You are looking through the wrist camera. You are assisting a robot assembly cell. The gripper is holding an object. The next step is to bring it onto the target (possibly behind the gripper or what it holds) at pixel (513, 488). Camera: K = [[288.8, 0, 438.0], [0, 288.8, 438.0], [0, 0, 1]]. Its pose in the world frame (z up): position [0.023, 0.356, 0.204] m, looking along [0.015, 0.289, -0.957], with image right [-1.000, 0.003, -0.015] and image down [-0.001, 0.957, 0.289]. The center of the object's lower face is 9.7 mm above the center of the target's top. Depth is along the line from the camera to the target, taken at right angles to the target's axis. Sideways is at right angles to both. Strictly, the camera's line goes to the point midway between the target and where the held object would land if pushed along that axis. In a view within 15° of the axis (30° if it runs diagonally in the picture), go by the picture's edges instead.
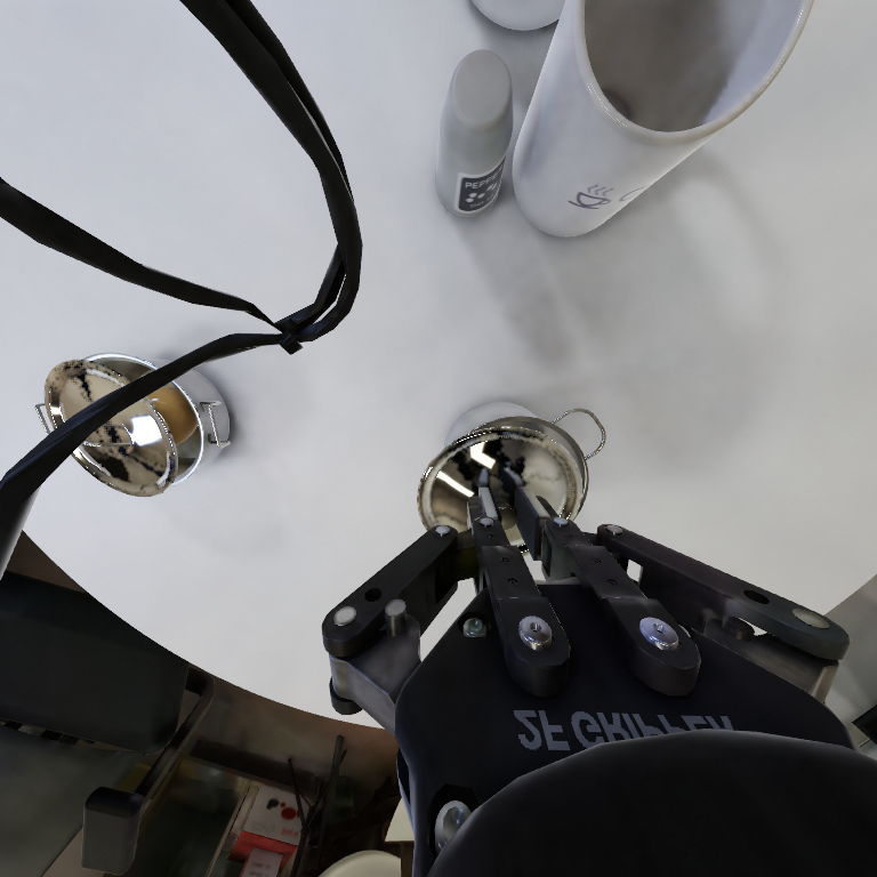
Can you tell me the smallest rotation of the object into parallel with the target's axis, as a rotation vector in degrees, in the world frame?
[8, 1, 0]
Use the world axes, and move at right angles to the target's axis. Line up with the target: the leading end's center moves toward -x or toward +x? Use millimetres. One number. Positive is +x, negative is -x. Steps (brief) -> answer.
Move to the right ≈ 11.6 mm, along [-0.91, -0.42, 0.00]
Move away from the viewer ≈ 3.0 mm, along [-0.42, 0.91, 0.00]
x: 11.6 × -0.91 + 3.0 × -0.42 = -11.8 mm
Answer: -11.8
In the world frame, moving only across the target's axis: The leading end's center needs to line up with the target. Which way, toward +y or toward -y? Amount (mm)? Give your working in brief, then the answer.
Move to the right ≈ 11.6 mm, along [-0.91, -0.42, 0.00]
Move away from the viewer ≈ 3.0 mm, along [-0.42, 0.91, 0.00]
y: 11.6 × -0.42 + 3.0 × 0.91 = -2.1 mm
Answer: 2.1 mm -y
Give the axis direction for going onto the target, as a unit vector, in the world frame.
[0.00, 0.00, -1.00]
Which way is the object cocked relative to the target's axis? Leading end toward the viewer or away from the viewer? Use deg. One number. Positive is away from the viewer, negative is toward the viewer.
-8
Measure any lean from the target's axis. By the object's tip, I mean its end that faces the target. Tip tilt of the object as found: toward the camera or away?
As found, the tip is tilted 8° toward the camera.
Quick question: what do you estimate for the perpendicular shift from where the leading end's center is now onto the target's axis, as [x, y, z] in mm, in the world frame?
[-11.8, -2.1, 0.0]
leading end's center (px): (497, 499)
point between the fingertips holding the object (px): (501, 503)
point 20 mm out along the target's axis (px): (521, 504)
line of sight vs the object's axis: 38 deg
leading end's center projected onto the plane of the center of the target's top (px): (494, 491)
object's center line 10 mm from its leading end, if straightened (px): (500, 507)
